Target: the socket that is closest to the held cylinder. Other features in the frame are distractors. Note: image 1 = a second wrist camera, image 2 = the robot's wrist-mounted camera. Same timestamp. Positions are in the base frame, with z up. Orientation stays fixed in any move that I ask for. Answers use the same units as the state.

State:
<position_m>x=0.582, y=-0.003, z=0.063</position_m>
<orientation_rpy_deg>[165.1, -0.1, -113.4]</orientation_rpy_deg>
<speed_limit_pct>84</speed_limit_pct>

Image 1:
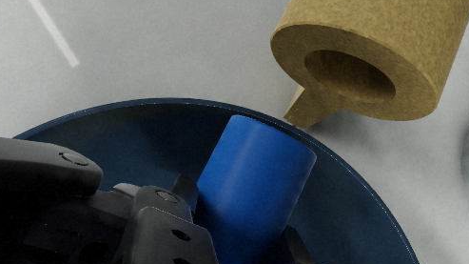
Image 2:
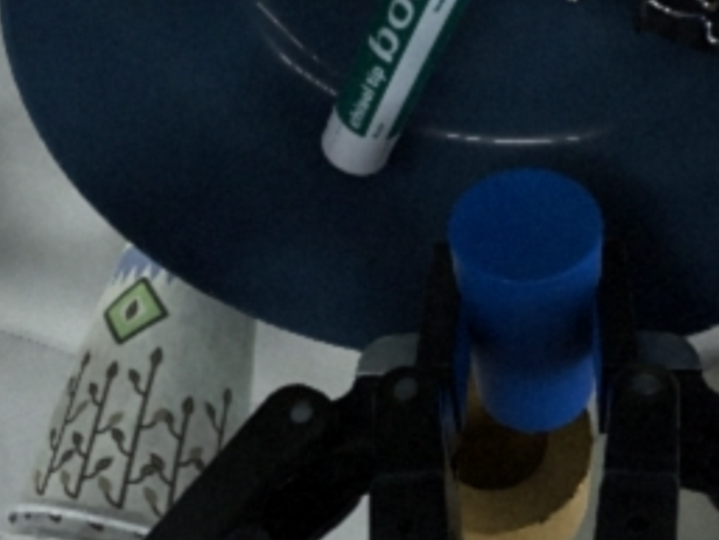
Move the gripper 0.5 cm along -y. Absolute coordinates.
x=0.582, y=-0.008, z=0.063
